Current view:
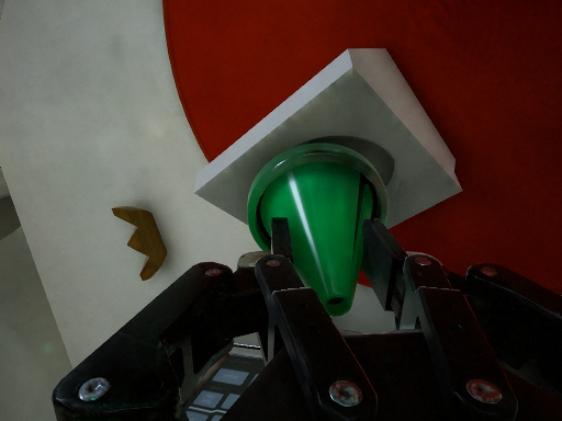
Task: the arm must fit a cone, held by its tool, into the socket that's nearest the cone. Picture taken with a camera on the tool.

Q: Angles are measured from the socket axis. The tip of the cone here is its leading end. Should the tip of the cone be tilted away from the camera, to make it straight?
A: No
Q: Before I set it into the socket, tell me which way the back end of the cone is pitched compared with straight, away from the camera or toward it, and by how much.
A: Toward the camera by 15.8°
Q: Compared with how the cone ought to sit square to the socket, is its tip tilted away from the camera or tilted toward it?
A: Away from the camera
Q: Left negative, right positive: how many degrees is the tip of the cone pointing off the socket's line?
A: -3.0°
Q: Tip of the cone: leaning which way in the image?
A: Left
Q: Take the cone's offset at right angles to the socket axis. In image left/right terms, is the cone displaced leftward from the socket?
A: Yes
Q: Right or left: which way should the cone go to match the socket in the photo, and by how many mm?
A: Right, 8.6 mm
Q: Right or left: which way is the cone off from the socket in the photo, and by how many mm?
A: Left, 8.6 mm
